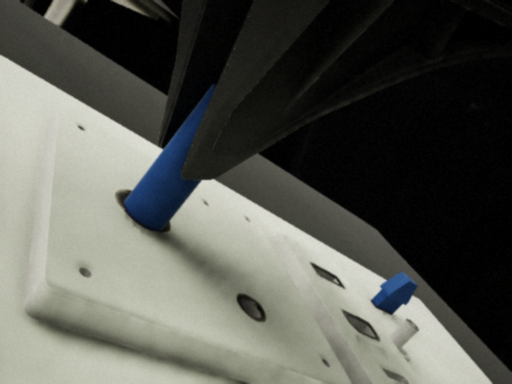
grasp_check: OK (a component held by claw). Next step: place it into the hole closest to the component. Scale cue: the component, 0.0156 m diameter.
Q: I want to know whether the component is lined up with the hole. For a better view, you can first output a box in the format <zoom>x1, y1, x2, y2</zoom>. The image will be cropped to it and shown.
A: <zoom>60, 140, 200, 280</zoom>
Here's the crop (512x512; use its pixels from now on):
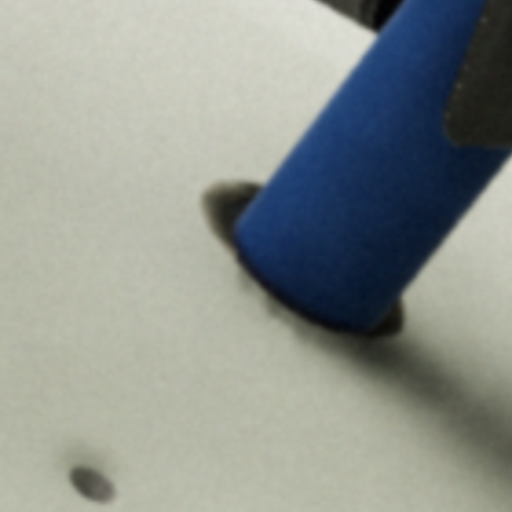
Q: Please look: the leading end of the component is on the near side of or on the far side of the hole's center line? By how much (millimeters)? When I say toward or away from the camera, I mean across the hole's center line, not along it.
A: 6.7 mm to the near side
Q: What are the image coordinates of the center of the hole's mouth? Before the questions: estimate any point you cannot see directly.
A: (309, 257)
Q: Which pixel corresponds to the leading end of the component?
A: (303, 279)
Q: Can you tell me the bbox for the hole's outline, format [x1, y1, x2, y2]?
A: [229, 197, 384, 318]
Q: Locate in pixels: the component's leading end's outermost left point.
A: (232, 227)
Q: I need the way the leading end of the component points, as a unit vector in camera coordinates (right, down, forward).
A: [-0.62, 0.75, 0.22]
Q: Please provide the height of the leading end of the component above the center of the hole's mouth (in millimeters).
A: 0.8
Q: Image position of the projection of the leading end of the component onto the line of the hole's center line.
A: (313, 251)
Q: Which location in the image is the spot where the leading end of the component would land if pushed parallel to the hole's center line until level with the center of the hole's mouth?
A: (298, 285)
